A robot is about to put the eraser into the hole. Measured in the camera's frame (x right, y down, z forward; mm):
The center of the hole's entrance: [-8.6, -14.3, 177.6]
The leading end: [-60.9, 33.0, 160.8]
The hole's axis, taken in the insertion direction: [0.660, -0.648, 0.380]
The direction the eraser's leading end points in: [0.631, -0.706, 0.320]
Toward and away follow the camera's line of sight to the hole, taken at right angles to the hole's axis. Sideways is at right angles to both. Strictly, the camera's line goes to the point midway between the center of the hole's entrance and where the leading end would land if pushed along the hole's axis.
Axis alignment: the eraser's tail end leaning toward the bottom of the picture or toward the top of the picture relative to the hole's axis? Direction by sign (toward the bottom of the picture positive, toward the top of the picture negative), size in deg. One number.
+4

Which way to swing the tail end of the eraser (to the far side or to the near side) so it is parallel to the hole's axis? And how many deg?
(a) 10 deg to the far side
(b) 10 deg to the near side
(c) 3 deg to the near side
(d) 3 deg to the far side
c

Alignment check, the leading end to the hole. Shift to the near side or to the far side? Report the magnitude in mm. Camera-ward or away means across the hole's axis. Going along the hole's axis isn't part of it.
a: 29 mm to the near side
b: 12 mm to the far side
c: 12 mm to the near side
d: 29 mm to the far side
c
